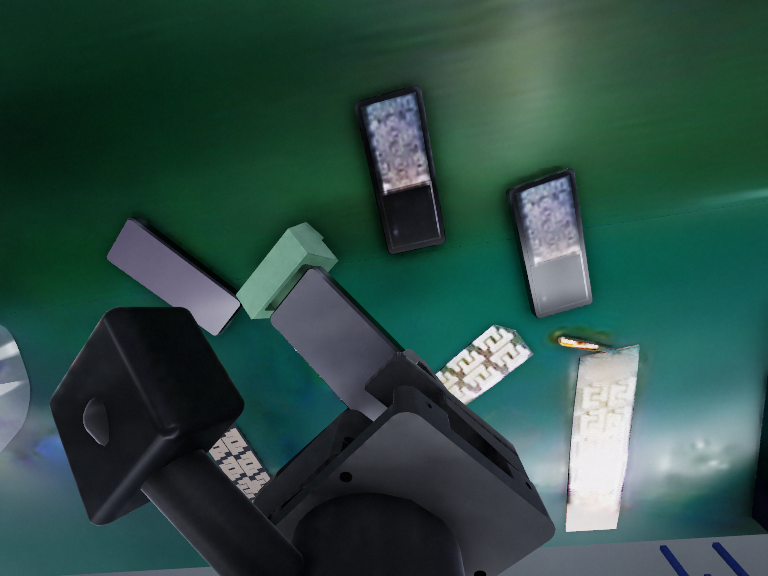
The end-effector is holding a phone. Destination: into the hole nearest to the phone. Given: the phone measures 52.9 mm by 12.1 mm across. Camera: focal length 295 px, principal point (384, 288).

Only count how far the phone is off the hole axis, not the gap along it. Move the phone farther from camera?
Yes
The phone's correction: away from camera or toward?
Away from the camera.
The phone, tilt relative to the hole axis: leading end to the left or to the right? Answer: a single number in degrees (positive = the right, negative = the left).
-7
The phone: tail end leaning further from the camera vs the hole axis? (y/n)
Yes
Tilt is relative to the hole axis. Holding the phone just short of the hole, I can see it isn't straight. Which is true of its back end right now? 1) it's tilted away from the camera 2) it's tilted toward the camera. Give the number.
1
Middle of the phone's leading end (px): (292, 291)
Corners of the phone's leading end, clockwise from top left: (309, 264), (318, 264), (277, 316), (266, 318)
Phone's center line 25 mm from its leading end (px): (316, 317)
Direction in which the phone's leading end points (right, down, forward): [-0.71, -0.69, 0.17]
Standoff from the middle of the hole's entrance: 0.021 m
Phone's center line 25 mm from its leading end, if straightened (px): (312, 318)
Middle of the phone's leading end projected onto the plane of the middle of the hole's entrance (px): (277, 270)
